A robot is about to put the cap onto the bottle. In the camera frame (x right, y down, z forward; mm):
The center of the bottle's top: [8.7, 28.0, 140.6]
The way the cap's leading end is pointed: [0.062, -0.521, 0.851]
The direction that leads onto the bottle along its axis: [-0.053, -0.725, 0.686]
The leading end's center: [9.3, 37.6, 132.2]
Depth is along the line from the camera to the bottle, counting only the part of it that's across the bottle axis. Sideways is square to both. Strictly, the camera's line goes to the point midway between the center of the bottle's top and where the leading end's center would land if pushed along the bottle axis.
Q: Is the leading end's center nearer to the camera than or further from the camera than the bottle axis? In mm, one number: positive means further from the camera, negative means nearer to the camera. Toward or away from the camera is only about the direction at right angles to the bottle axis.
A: 0.5
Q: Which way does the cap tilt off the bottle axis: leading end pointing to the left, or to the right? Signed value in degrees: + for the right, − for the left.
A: 4.9
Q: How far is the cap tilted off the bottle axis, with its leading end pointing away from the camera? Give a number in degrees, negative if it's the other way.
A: 15.8
